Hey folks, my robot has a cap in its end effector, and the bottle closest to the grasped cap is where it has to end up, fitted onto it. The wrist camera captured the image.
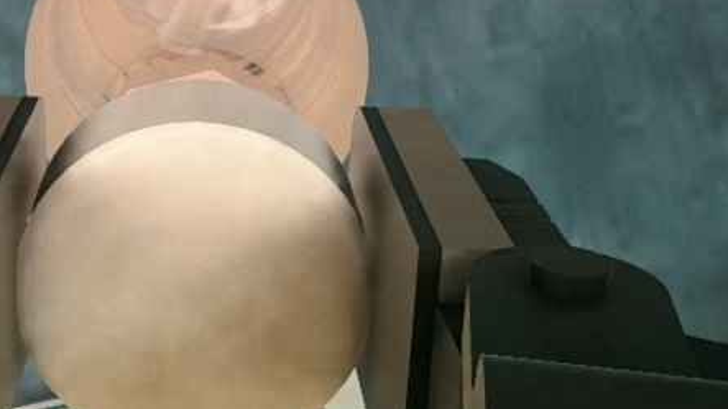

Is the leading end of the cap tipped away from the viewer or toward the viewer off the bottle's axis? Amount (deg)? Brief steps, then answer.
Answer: If it were straight, the cap would be seen about 19° from end-on
It's seen about 22° from end-on
Its tail end leans 22 - 19 = 3° away from the viewer, so its leading end points toward the viewer
So: 3° toward
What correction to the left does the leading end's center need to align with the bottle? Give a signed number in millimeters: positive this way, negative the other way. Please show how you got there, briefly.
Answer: Leading end at (194, 236), bottle at (195, 178)
Gap along the axis ≈ 24.5 mm
Pushed straight on, it lands at (195, 164)
Its miss has a component of 0.4 px to the left
Scale that way ≈ 8.99 px/mm
Offset = 0.4 / 8.99 = 0.0 mm
So: 0.0
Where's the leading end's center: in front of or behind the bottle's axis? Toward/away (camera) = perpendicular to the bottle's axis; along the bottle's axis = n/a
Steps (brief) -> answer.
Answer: Leading end at (194, 236), bottle at (195, 178)
Gap along the axis ≈ 24.5 mm
Pushed straight on, it lands at (195, 164)
Its miss has a component of 14.1 px toward the viewer
Scale that way ≈ 8.64 px/mm
Offset = 14.1 / 8.64 = 1.6 mm
So: In front
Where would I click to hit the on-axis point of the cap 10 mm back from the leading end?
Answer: (194, 280)
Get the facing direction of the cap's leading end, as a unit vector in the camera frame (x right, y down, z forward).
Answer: [0.03, -0.28, 0.96]
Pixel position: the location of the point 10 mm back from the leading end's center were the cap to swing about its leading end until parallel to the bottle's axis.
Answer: (194, 274)
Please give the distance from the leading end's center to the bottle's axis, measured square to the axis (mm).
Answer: 1.6
